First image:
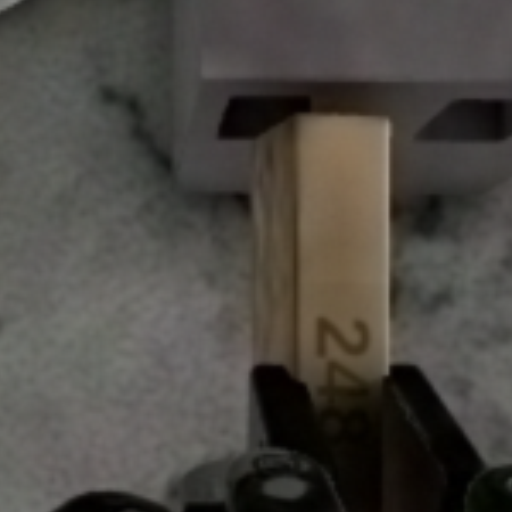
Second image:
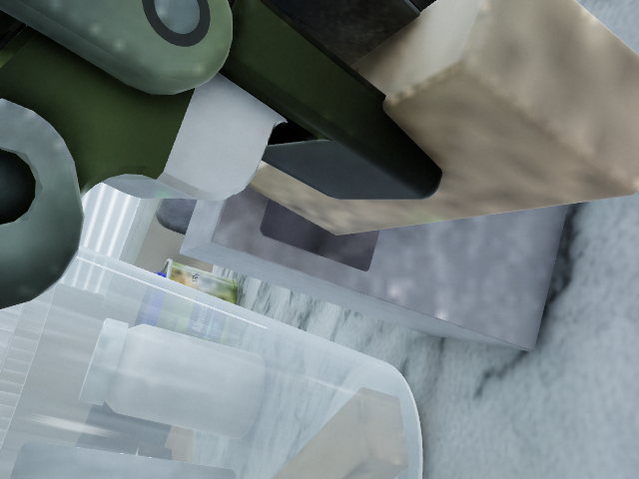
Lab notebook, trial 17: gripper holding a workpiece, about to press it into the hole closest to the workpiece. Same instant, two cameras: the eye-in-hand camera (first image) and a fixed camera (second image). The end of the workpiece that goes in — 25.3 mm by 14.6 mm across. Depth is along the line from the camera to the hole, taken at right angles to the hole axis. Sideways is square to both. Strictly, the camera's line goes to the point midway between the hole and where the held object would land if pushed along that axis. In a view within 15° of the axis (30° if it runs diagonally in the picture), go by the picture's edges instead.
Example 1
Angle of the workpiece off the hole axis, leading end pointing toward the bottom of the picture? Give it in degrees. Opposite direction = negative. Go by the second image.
-3
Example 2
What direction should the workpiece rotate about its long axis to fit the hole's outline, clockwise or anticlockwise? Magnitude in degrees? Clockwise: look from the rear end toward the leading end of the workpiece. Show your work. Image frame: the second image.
Across its leading end, its midline runs from (252, 151) to (349, 208)
Matched to the hole, that would run from (249, 158) to (352, 201)
So it's rolled about 8° clockwise
Answer: Anticlockwise, 8°
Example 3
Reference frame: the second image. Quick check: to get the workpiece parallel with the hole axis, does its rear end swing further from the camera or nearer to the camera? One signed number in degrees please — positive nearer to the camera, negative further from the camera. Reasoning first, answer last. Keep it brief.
Leading end at (302, 180)
50 mm back along its center line: (437, 134)
If it were straight, that would be at (416, 123)
The difference has a component of 16.6 px further from the camera
At about 6.34 px/mm, that's 16.6 / 6.34 = 2.6 mm
Its rear end leans asin(2.6 / 50) = 3° that way, so its leading end points nearer to the camera
Answer: 3
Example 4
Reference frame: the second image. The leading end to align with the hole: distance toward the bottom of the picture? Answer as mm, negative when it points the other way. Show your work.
Leading end at (302, 180), hole at (324, 218)
Gap along the axis ≈ 3.4 mm
Pushed straight in, it lands at (298, 183)
Its miss has a component of 43.0 px toward the top of the picture
Scale that way ≈ 4.56 px/mm
Offset = 43.0 / 4.56 = 9.4 mm
Answer: 9.4
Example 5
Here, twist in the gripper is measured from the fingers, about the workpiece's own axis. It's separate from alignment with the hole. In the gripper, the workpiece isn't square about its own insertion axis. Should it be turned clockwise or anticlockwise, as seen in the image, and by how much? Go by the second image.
anticlockwise, 7°
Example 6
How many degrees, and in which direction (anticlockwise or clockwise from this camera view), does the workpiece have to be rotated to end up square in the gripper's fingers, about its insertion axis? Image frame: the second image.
7°, anticlockwise
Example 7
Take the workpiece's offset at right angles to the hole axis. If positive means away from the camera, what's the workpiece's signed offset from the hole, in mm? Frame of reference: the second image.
-2.9 mm
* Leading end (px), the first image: (316, 128)
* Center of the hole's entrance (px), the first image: (273, 119)
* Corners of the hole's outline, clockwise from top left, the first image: (230, 95), (340, 97), (310, 140), (214, 138)
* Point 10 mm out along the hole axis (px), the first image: (273, 182)
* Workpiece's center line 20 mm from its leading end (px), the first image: (314, 262)
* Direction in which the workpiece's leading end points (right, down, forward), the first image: [0.01, -1.00, -0.04]
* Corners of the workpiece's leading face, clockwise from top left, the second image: (267, 122), (362, 180), (336, 236), (237, 181)
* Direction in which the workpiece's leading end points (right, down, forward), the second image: [-0.40, 0.04, 0.92]
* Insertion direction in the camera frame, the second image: [-0.33, 0.06, 0.94]
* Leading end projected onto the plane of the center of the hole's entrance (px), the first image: (316, 106)
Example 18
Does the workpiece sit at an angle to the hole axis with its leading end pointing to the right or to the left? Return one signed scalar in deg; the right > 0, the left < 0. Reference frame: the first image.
1
